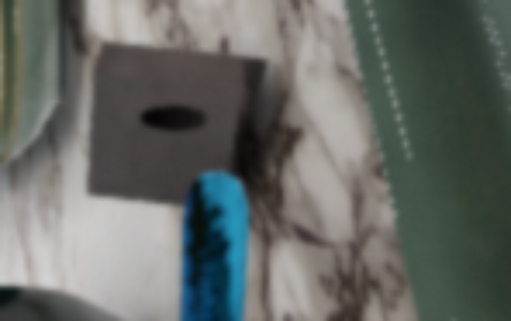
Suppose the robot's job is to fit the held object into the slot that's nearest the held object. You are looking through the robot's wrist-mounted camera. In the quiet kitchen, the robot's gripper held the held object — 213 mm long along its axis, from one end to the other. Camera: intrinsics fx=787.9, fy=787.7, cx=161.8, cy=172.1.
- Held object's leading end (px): (217, 173)
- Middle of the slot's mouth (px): (173, 118)
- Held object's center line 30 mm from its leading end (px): (216, 292)
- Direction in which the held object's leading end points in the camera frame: [0.06, -0.65, 0.76]
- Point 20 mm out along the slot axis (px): (168, 164)
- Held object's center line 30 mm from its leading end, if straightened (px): (215, 270)
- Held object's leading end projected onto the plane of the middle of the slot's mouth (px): (217, 116)
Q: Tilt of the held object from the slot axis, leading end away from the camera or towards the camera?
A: Towards
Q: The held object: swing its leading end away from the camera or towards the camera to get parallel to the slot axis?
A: Away
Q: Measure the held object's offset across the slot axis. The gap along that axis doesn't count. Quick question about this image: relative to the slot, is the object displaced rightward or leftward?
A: It's displaced rightward.
